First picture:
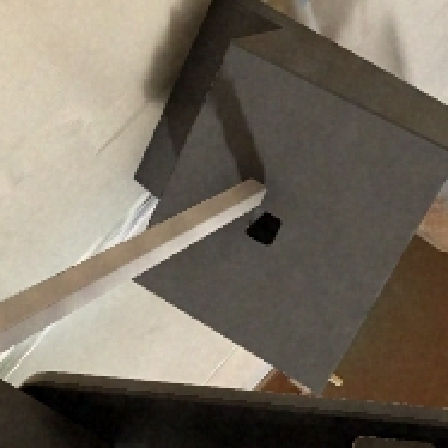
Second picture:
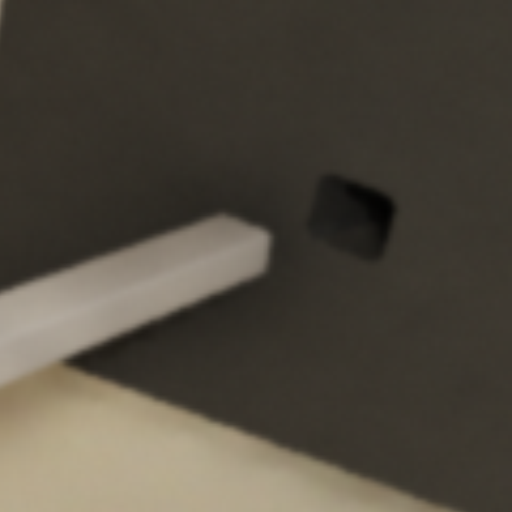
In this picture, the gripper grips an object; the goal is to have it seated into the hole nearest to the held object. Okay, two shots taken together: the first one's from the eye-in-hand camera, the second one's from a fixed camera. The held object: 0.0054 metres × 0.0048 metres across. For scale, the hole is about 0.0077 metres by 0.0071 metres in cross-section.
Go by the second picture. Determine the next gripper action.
Swing the object's back end 4° toward the top of the picture and 3° nearer to the camera, pivoting on its leading end. Shift the object 9.3 mm nearer to the camera. Then guide it straight in.

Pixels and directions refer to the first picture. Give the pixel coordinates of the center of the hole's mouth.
x=263, y=227

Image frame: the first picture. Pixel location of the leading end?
x=253, y=192

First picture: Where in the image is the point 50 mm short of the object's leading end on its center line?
x=159, y=242

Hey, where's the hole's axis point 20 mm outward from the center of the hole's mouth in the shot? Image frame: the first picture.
x=239, y=250

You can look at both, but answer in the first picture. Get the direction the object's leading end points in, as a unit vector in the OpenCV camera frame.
[0.49, -0.15, 0.86]

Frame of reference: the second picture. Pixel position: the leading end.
x=240, y=244

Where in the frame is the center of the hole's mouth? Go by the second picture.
x=351, y=218

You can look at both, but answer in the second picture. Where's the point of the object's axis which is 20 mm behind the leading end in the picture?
x=59, y=315

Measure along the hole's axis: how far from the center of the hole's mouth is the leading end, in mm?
3.1 mm

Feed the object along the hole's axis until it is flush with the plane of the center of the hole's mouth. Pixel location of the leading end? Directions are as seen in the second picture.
x=263, y=238

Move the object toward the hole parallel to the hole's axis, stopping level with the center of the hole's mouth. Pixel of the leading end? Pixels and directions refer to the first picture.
x=257, y=189
